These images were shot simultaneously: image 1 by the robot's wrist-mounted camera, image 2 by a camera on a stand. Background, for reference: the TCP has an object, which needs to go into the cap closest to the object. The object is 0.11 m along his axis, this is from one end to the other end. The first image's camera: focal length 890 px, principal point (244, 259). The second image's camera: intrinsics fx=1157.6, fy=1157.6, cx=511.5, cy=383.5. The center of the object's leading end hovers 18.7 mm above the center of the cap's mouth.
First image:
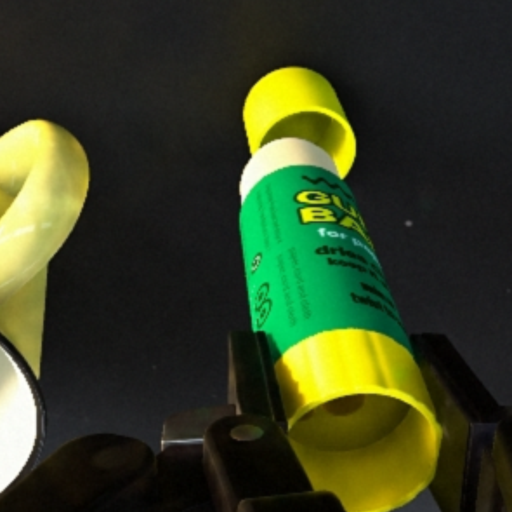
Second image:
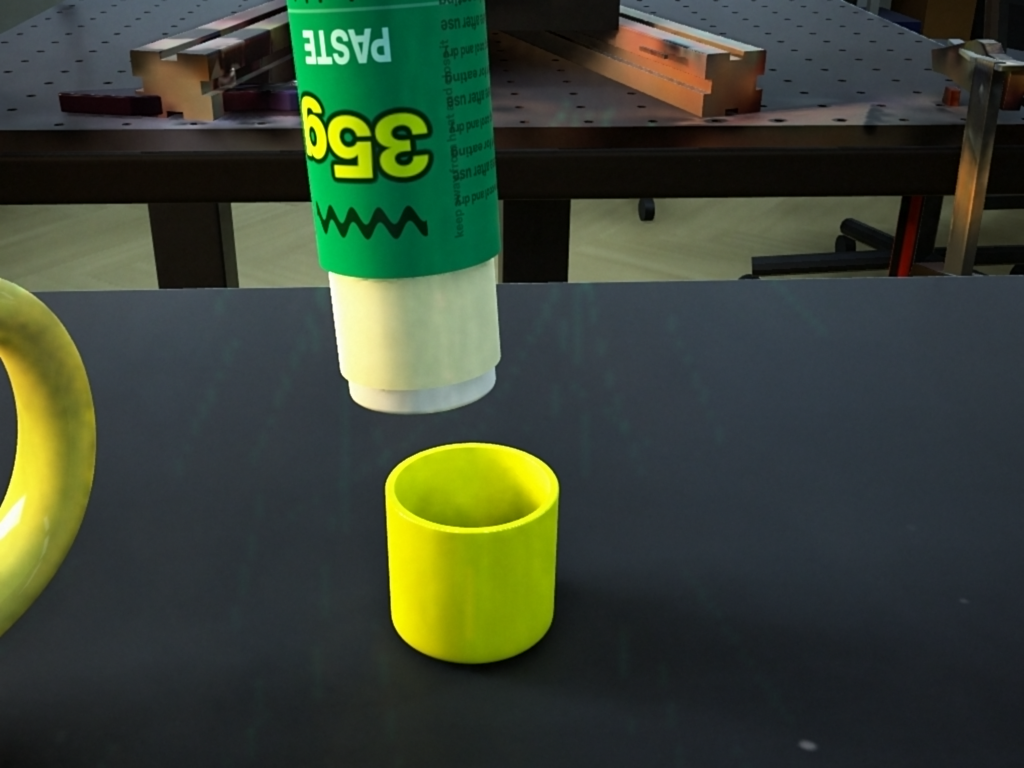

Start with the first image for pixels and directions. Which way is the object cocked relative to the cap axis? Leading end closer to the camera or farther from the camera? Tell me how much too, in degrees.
7° farther
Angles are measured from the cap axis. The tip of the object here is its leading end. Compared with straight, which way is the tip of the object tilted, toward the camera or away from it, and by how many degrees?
Away from the camera, 7°
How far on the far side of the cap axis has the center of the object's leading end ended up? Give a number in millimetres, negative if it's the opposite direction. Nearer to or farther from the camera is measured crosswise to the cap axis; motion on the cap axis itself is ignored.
-5.2
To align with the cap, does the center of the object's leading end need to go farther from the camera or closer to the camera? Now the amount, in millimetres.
5.2 mm farther
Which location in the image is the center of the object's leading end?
(288, 179)
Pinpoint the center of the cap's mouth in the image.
(304, 153)
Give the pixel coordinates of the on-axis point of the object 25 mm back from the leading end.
(299, 221)
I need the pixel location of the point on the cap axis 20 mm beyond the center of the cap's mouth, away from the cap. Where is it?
(316, 189)
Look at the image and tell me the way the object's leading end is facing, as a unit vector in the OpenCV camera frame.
[-0.06, -0.50, 0.86]
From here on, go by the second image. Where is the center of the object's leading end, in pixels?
(423, 388)
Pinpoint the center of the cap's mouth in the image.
(472, 485)
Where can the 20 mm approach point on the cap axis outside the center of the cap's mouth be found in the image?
(471, 383)
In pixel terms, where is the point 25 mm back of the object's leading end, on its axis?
(409, 245)
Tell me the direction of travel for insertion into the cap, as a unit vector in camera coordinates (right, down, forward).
[-0.01, 0.90, 0.44]
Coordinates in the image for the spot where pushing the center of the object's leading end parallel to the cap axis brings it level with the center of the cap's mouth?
(425, 482)
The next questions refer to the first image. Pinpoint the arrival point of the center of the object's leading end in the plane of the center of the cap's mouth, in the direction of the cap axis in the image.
(278, 145)
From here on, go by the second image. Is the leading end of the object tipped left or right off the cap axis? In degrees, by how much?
4° right
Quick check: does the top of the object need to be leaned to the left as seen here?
No.
